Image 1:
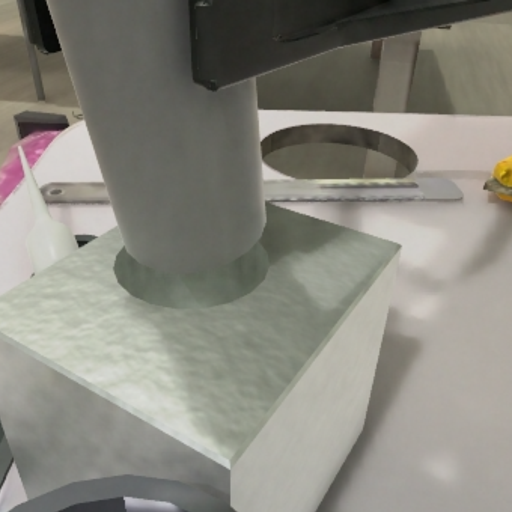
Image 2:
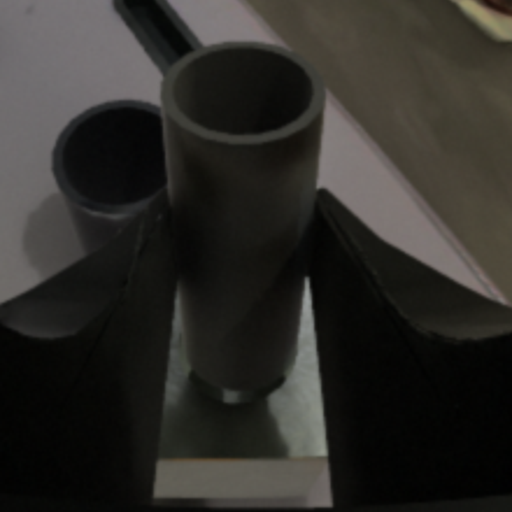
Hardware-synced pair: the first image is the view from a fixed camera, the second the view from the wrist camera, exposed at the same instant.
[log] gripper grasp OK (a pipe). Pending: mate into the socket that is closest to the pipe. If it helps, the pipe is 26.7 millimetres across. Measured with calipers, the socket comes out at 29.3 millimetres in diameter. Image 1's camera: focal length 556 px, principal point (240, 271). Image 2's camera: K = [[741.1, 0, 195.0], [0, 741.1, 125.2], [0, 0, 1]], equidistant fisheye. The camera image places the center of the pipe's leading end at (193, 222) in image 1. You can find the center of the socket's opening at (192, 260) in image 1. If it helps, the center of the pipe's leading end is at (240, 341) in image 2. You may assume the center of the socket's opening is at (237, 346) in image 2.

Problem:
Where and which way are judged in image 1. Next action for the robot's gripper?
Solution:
Tilt the pipe's tail end 6.9° right and 8.9° farther from the camera, pivoting on its lower end. Shift the pipe 2 mm closer to the camera. Then slide it straight in.
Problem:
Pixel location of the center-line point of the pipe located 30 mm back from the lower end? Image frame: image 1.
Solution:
(163, 65)
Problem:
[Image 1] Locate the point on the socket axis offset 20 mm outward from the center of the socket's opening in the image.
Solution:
(188, 163)
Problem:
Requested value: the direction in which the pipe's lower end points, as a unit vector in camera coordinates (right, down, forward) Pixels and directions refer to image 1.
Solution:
[0.09, 0.71, 0.70]
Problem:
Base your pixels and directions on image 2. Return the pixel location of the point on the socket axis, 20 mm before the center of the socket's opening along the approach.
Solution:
(238, 315)
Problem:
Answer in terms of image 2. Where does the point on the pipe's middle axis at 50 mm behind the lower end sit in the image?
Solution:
(242, 197)
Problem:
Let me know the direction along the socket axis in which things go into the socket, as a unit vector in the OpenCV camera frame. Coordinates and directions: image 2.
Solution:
[0.04, 0.61, 0.79]
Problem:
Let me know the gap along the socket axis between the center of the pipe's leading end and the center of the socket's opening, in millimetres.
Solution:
7 mm
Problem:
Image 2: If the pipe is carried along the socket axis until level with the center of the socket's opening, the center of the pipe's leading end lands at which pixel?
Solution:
(239, 352)
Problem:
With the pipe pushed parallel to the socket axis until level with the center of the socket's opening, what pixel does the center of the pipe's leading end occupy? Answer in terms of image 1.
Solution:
(195, 256)
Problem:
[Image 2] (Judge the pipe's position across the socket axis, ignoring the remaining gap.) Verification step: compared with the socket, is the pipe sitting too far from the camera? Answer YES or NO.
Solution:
NO
